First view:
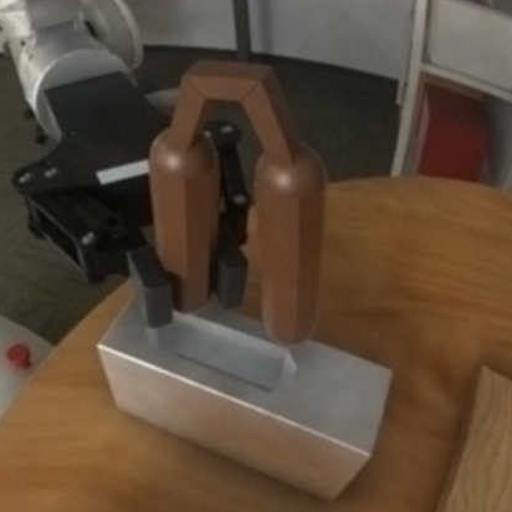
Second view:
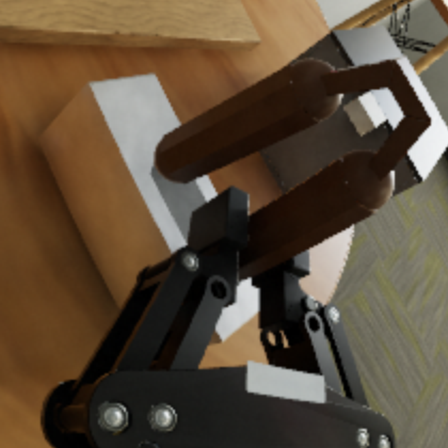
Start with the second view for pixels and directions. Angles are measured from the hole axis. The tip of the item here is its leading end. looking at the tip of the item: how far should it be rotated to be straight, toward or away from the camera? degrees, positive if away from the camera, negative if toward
+2°
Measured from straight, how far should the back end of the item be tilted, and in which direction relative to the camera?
2°, toward the camera
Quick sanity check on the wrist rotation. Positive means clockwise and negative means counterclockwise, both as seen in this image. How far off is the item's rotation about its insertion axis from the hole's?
-2°
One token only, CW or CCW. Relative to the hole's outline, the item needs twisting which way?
CW
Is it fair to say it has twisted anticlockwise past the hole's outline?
Yes
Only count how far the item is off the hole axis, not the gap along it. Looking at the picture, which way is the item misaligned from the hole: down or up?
Up
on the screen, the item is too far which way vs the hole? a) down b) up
b
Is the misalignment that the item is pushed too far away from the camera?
No
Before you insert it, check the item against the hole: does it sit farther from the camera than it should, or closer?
Closer
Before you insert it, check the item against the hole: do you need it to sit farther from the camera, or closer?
Farther
